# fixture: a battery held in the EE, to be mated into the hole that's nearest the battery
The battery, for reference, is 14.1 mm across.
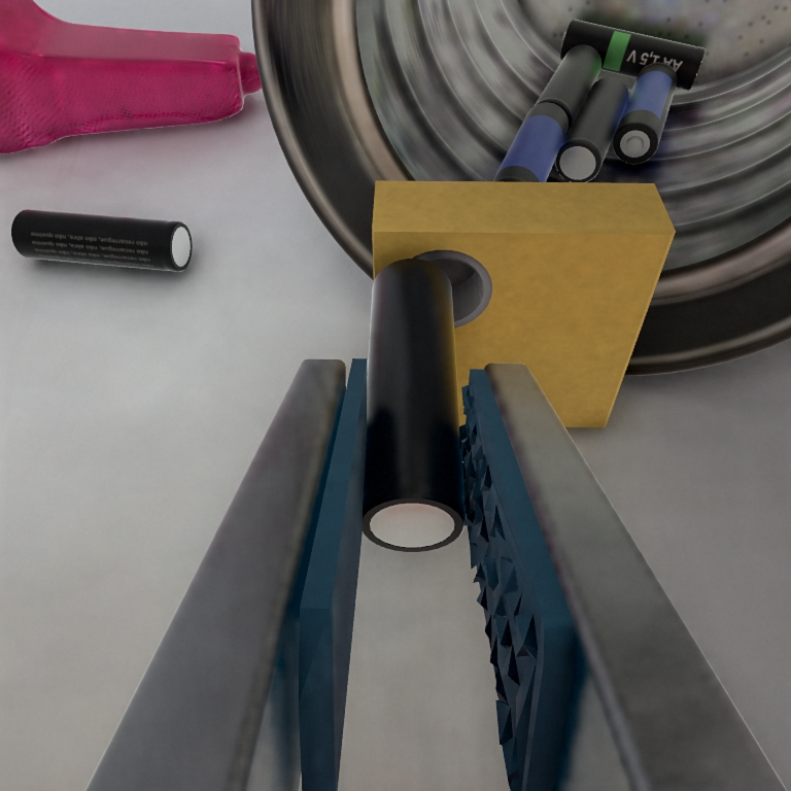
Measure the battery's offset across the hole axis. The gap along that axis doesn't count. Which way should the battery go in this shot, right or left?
It should go right.
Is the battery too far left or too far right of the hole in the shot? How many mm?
Left, 5.3 mm
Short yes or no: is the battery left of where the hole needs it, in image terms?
Yes
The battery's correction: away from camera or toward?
Away from the camera.
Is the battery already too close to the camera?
Yes
